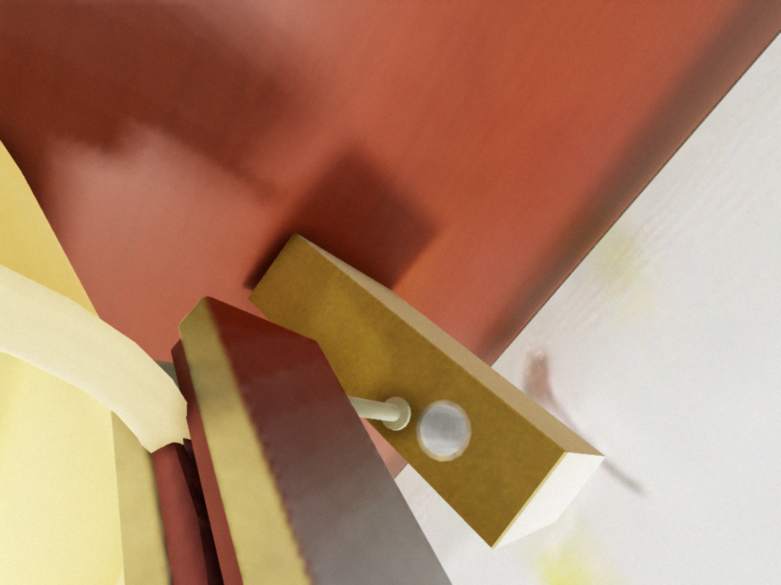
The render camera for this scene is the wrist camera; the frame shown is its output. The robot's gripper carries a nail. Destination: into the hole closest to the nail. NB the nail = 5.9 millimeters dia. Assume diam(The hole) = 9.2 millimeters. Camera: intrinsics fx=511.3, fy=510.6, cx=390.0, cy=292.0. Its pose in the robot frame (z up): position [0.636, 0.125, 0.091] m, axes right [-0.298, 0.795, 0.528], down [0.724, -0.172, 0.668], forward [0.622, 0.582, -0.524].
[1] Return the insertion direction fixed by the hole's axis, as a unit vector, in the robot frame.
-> [0.58, 0.81, 0.00]

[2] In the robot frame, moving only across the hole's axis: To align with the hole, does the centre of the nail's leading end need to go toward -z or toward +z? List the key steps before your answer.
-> Move toward the bottom of the picture ≈ 1.6 mm, along [0.60, -0.43, 0.68]
Move away from the viewer ≈ -6.9 mm, along [0.55, -0.40, -0.73]
z: 1.6 × 0.68 + -6.9 × -0.73 = 6.1 mm
=> +z

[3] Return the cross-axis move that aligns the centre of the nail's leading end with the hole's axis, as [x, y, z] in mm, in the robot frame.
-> [-2.8, 2.0, 6.1]

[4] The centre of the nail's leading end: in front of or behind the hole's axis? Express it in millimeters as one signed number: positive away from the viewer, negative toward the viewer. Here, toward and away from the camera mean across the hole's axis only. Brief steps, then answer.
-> Leading end at (396, 413), hole at (442, 429)
Gap along the axis ≈ 6.2 mm
Pushed straight in, it lands at (411, 416)
Its miss has a component of 32.8 px away from the viewer
Scale that way ≈ 4.78 px/mm
Offset = 32.8 / 4.78 = 6.9 mm
=> +6.9

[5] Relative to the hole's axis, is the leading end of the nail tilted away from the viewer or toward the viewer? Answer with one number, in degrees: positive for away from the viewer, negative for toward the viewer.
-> -3

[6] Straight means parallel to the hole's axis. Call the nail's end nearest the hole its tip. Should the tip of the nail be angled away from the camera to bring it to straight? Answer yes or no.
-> yes

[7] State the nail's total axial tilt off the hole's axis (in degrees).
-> 3°
